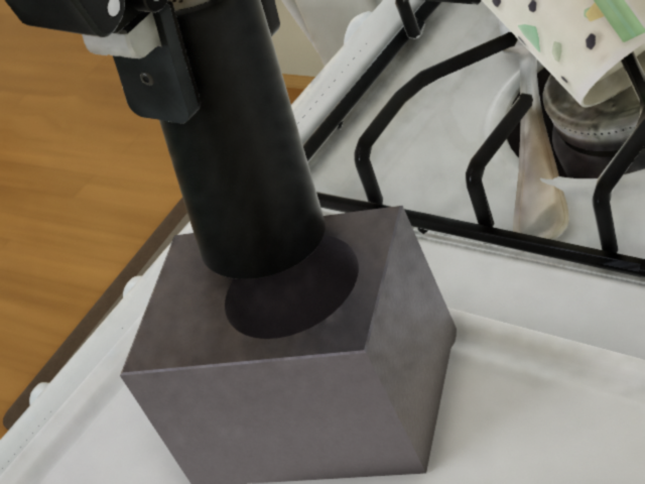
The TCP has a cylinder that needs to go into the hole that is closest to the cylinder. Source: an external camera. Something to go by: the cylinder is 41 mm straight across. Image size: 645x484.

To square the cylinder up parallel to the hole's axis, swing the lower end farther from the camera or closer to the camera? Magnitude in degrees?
1.1° farther
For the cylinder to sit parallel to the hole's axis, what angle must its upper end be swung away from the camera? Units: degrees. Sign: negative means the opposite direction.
-1.1
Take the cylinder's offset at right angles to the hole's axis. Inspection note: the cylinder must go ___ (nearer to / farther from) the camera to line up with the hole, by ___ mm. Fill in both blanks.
Nearer to, 22.2 mm
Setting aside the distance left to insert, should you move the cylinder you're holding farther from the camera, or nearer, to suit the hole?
Nearer
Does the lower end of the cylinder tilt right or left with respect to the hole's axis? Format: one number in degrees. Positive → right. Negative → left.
-9.0
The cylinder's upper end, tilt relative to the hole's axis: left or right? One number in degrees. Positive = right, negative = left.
9.0
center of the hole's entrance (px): (290, 285)
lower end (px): (263, 238)
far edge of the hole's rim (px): (270, 246)
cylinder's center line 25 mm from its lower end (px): (244, 175)
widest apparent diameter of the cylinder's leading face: 129 px
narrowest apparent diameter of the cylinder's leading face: 74 px
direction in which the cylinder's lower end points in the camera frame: [0.21, 0.78, 0.59]
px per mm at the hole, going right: 3.2
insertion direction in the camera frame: [0.35, 0.71, 0.62]
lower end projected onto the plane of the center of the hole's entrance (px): (267, 248)
